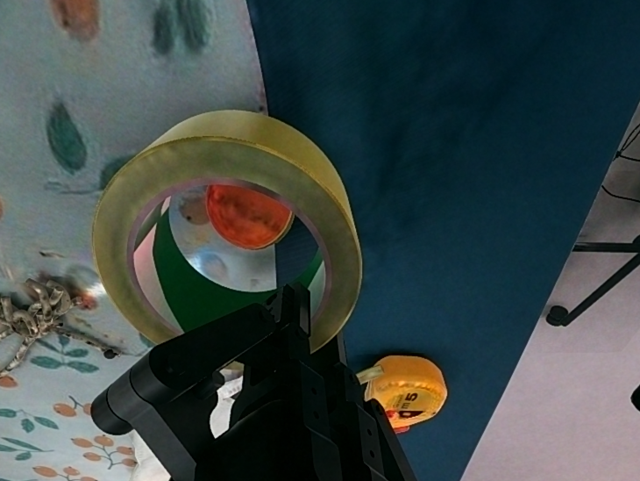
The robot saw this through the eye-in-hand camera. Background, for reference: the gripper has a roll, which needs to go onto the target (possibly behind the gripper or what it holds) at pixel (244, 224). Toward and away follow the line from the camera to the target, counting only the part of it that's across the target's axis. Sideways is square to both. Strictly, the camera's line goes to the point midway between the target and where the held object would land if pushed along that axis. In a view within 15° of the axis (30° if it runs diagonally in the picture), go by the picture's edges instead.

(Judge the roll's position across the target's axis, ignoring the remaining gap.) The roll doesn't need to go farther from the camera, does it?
Yes, it does.

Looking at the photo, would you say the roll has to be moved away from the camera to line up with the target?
Yes

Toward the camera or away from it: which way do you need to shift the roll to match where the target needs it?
Away

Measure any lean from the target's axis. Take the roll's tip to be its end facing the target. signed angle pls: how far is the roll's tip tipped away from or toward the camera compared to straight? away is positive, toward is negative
+4°

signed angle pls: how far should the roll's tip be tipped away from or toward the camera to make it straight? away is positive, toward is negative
-4°

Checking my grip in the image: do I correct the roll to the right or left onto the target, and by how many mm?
Left, 2 mm

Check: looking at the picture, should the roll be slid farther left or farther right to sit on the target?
Farther left
